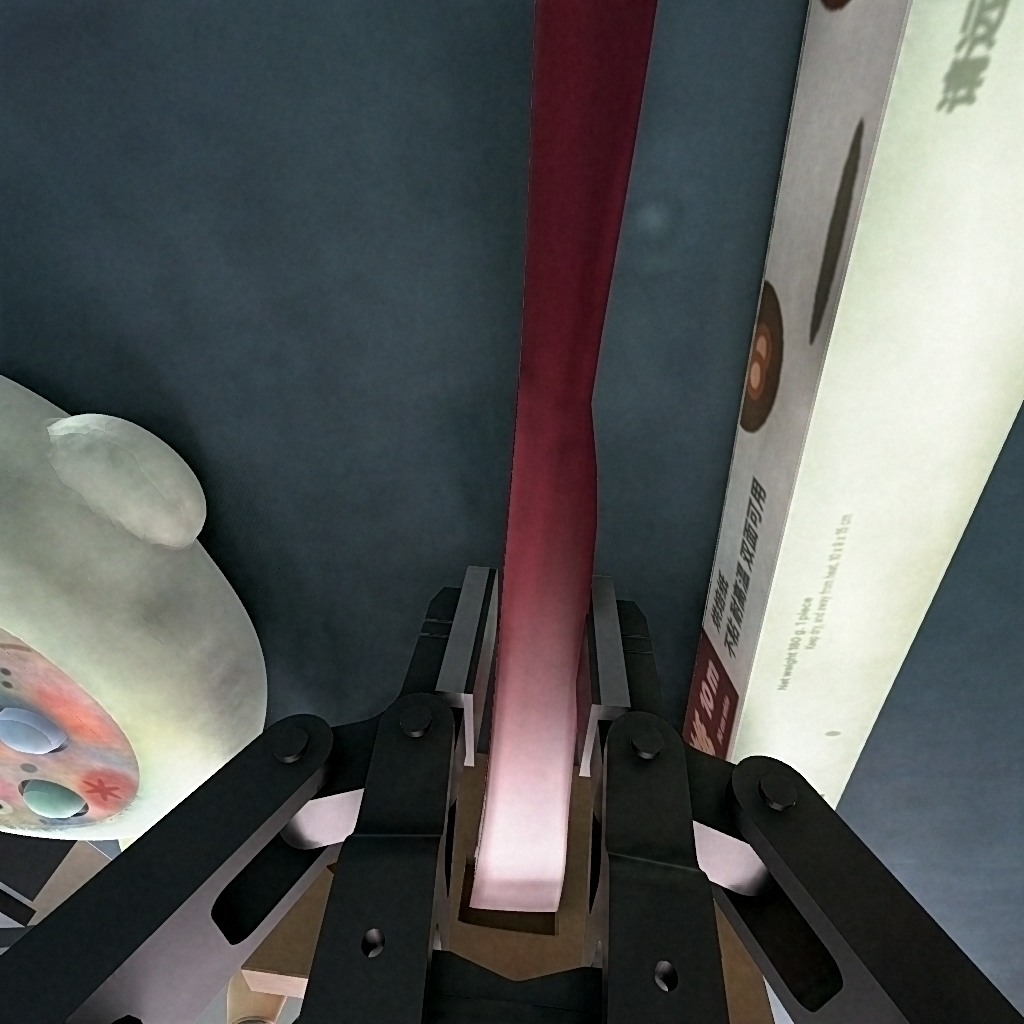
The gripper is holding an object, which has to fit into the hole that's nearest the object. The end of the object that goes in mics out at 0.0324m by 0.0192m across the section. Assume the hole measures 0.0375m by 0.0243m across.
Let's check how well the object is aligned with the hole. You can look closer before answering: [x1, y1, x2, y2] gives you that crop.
[360, 670, 660, 970]
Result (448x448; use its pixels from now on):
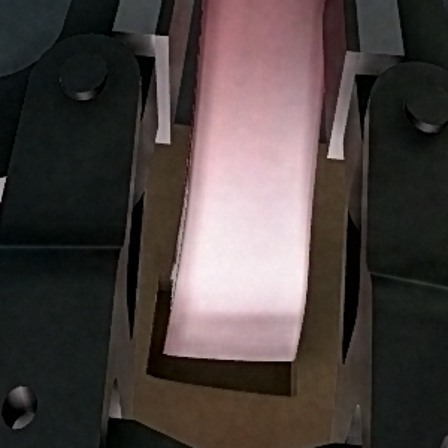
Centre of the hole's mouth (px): (224, 331)
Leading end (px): (229, 316)
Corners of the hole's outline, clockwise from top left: (159, 270), (297, 289), (296, 399), (144, 377)
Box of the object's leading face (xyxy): [163, 272, 294, 363]
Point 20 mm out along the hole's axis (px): (232, 295)
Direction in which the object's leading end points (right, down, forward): [-0.04, 0.84, 0.55]
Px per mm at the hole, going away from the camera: 4.4
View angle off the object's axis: 21.8°
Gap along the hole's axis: 4.4 mm
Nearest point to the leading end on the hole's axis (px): (226, 324)
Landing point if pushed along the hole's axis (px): (228, 324)
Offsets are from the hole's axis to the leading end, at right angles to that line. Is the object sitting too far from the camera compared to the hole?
Yes
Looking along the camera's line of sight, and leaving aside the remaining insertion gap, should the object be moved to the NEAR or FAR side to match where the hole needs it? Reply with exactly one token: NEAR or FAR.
NEAR
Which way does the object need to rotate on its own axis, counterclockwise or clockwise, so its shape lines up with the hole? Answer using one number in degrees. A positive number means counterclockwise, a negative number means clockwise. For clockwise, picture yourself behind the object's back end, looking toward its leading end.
-3.2
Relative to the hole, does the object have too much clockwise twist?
No.
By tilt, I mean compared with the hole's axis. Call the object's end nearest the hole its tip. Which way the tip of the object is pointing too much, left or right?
It points too much to the right.
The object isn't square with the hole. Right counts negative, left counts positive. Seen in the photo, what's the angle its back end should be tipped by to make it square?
-3.1°
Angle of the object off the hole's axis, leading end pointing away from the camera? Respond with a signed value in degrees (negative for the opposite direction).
1.1
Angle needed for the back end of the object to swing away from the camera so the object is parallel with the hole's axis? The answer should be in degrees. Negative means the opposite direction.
1.1
